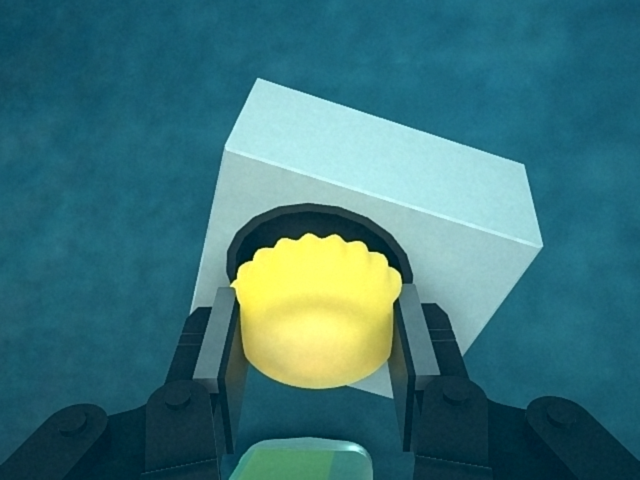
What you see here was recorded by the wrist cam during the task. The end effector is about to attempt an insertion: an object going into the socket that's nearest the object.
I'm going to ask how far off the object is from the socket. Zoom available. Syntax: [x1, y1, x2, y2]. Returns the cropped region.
[120, 120, 460, 460]
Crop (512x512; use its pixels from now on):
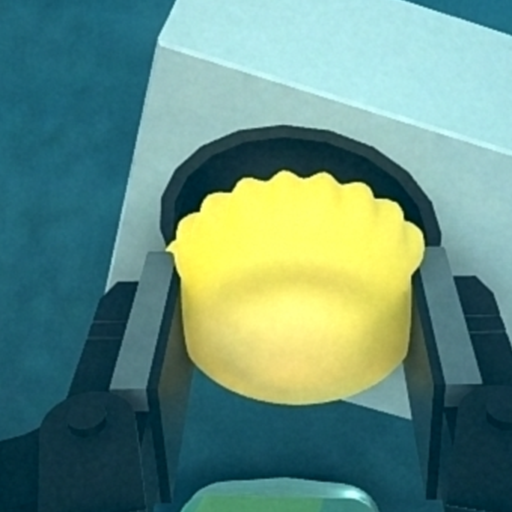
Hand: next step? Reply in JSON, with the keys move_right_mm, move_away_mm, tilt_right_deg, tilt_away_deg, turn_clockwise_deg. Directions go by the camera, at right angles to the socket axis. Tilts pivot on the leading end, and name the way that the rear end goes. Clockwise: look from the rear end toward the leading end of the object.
{"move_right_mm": -0.6, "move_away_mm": 2.1, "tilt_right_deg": -7, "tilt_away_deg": 1, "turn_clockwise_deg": 0}
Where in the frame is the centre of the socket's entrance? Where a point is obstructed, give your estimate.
(298, 239)
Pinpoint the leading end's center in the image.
(297, 261)
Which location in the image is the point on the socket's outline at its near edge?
(317, 140)
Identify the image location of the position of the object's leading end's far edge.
(282, 341)
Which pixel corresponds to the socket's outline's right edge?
(424, 263)
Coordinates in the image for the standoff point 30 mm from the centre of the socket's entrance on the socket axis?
(273, 367)
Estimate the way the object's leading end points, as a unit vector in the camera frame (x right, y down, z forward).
[0.00, -0.64, 0.76]
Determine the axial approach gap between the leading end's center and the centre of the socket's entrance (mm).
7.6
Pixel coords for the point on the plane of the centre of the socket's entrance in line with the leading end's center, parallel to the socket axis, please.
(303, 232)
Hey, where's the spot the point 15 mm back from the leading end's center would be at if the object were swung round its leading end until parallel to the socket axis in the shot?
(285, 324)
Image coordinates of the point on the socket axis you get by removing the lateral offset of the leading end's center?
(292, 268)
